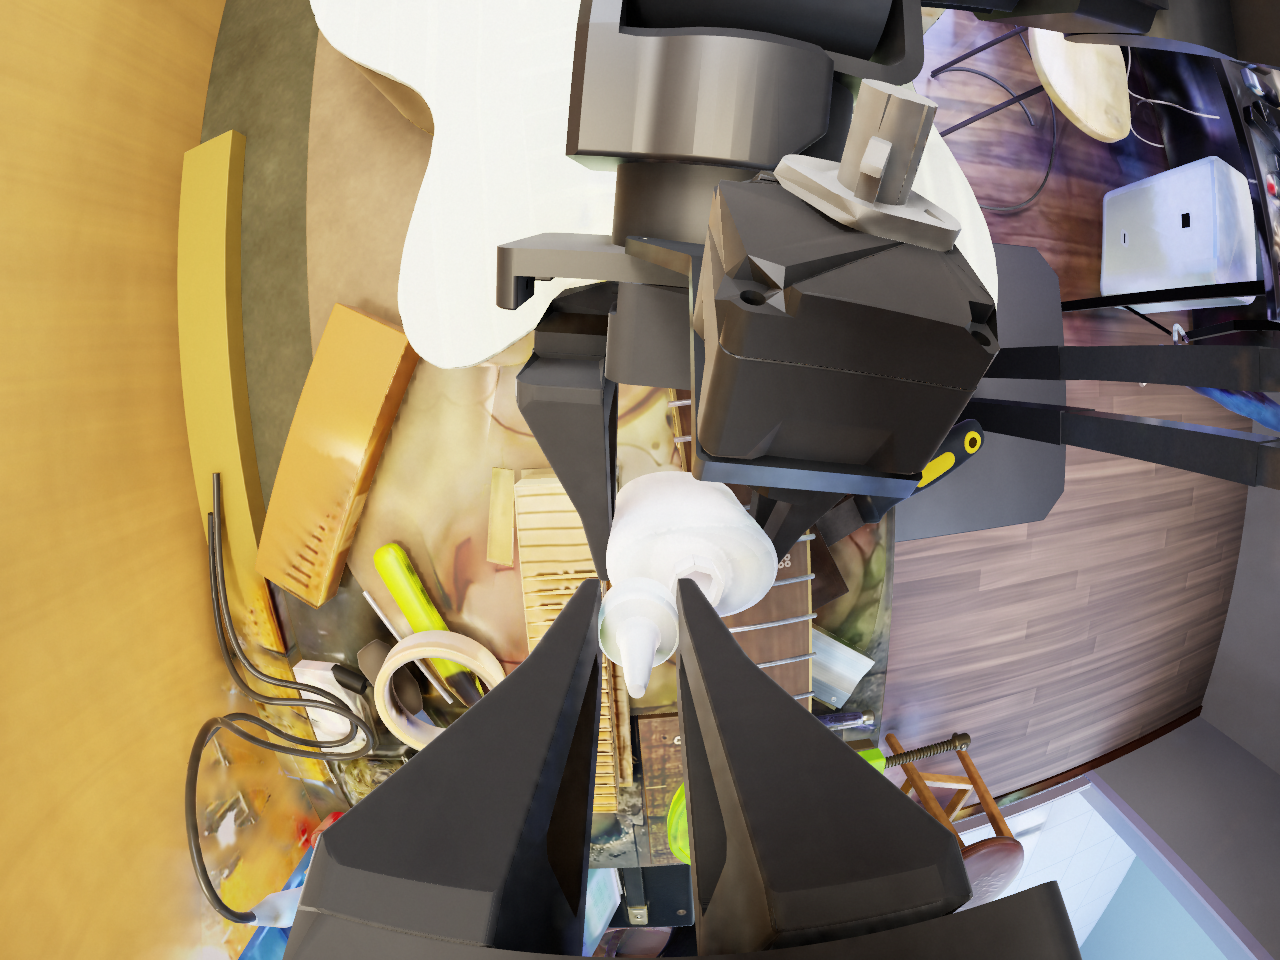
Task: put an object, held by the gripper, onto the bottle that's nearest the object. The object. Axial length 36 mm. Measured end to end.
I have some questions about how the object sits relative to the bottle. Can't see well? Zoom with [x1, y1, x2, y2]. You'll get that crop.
[490, 490, 780, 780]
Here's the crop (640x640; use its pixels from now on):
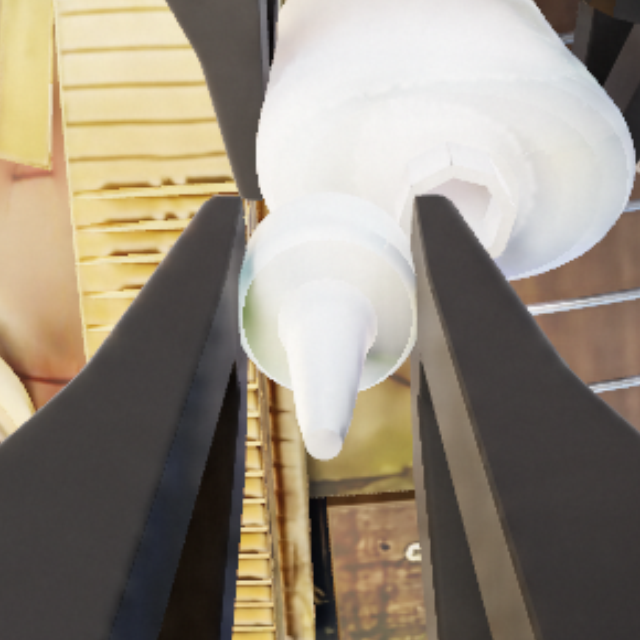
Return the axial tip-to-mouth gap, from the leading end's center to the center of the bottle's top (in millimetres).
12.7 mm
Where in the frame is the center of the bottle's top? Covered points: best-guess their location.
(457, 220)
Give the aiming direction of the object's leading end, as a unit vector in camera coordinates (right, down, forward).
[0.01, -0.09, 1.00]
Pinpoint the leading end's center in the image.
(328, 275)
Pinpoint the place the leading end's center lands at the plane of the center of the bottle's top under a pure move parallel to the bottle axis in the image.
(329, 226)
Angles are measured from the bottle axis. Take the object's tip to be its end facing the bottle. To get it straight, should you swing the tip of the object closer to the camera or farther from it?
closer
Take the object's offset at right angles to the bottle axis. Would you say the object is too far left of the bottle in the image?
Yes
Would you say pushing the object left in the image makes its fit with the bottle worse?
Yes
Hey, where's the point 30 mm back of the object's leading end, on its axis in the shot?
(324, 411)
